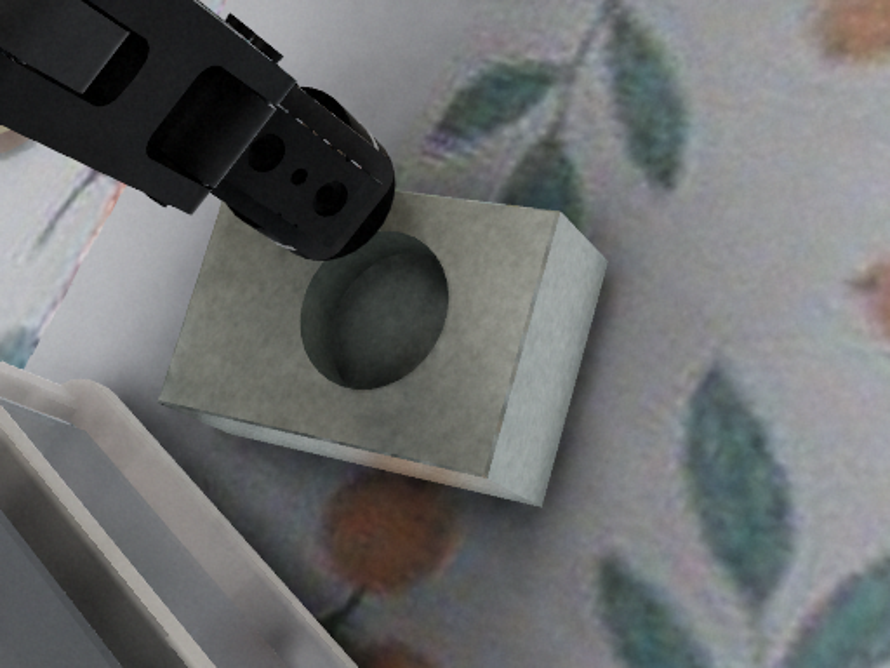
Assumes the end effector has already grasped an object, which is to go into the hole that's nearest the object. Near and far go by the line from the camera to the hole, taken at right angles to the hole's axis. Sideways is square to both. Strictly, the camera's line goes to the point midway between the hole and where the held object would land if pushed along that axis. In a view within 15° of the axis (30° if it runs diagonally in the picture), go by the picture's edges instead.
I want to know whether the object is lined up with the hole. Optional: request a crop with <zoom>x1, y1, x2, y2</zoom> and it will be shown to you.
<zoom>160, 0, 640, 480</zoom>
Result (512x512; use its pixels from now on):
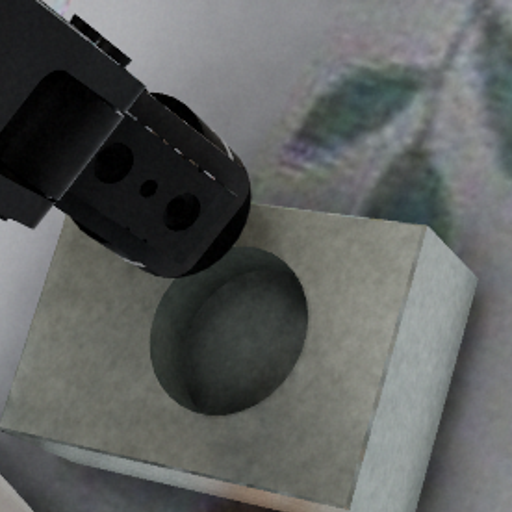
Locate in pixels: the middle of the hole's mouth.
(227, 329)
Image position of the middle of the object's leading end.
(187, 210)
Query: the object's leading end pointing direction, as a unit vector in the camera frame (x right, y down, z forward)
[0.40, 0.29, 0.87]
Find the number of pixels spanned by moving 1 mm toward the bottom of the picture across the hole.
5.5
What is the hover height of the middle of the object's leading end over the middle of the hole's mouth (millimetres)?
10
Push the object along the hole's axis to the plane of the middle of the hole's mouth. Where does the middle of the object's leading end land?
(214, 231)
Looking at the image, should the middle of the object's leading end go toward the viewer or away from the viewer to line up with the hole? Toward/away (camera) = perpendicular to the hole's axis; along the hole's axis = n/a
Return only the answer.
toward
